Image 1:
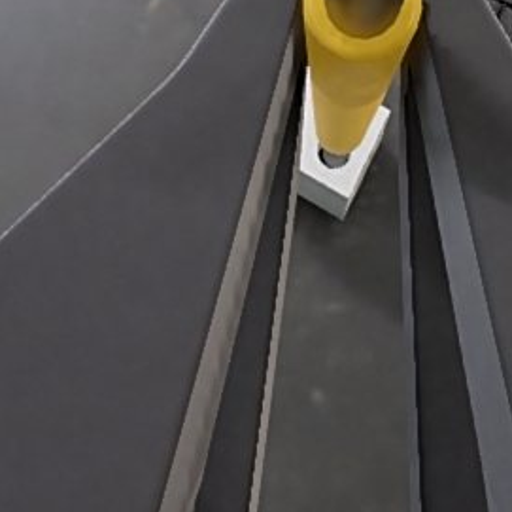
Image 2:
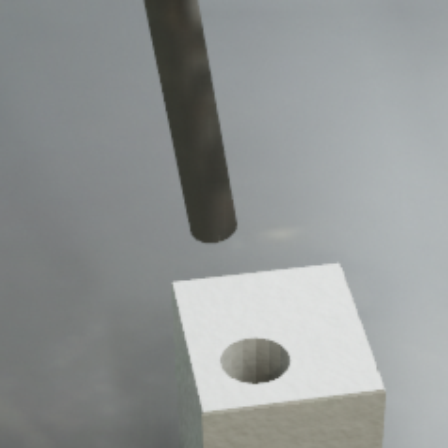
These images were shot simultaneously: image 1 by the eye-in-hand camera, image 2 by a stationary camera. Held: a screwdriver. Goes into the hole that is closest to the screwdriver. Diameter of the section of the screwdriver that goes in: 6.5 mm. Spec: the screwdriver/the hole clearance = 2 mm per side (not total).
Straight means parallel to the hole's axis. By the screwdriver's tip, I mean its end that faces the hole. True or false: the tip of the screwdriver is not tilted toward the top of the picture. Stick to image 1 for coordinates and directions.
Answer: False
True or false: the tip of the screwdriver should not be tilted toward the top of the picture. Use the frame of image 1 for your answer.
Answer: True
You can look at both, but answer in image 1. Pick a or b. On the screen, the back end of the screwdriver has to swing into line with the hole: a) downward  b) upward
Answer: b
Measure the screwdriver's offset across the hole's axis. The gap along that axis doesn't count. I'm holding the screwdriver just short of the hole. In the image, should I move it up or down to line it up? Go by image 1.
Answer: up
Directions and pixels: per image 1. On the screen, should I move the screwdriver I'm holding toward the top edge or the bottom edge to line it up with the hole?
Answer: top
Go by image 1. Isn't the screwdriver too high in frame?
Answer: No
